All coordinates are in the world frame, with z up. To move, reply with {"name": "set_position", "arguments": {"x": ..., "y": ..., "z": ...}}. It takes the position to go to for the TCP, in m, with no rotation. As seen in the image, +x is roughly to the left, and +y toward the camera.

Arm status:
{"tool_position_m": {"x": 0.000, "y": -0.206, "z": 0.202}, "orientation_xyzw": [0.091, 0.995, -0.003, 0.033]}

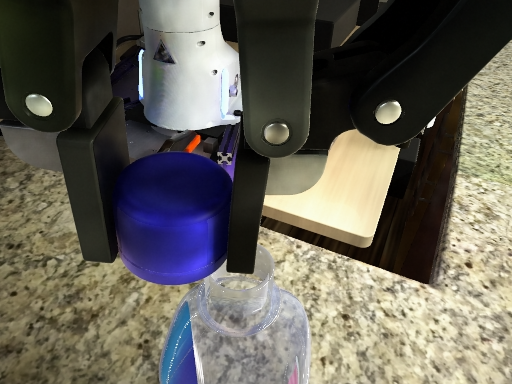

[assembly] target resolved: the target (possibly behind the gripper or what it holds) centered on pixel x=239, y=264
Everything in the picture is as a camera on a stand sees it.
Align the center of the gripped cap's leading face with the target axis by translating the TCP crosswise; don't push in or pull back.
{"name": "set_position", "arguments": {"x": -0.020, "y": -0.218, "z": 0.202}}

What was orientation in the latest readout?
[0.091, 0.995, -0.003, 0.033]

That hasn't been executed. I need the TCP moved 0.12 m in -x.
{"name": "set_position", "arguments": {"x": -0.120, "y": -0.206, "z": 0.202}}
